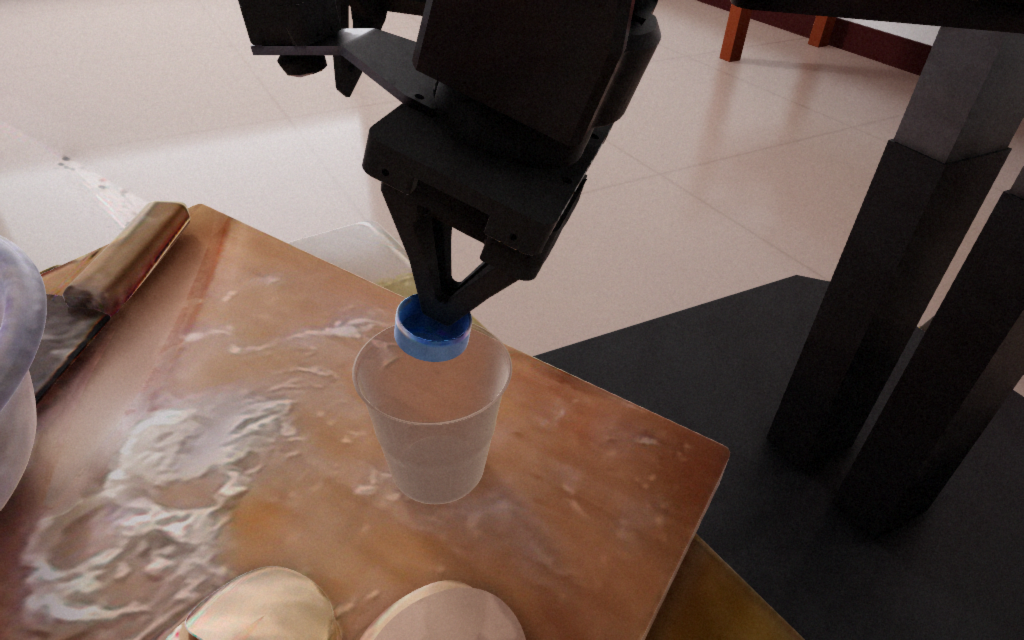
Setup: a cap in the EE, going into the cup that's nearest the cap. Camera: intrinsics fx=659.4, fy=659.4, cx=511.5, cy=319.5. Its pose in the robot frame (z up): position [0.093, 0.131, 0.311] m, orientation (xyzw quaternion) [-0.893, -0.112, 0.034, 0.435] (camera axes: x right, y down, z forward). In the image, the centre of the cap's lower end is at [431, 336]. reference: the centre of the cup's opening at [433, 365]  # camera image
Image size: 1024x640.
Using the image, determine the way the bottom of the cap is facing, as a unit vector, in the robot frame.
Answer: [-0.16, 0.01, -0.99]
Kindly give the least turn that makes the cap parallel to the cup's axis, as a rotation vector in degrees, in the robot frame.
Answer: [-1, -9, 0]
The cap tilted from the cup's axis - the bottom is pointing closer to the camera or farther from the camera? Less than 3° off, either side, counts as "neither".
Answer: Farther
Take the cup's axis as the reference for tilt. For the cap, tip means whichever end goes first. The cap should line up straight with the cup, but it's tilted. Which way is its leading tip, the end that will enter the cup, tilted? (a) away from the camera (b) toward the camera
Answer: a
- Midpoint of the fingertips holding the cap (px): [440, 313]
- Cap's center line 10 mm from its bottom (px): [434, 320]
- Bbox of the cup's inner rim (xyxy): [354, 318, 510, 422]
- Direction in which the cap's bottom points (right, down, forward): [-0.18, 0.74, 0.65]
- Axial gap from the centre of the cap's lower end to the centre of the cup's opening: 0.0179 m
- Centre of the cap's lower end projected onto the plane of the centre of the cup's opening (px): [433, 366]
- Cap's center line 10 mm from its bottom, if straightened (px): [430, 319]
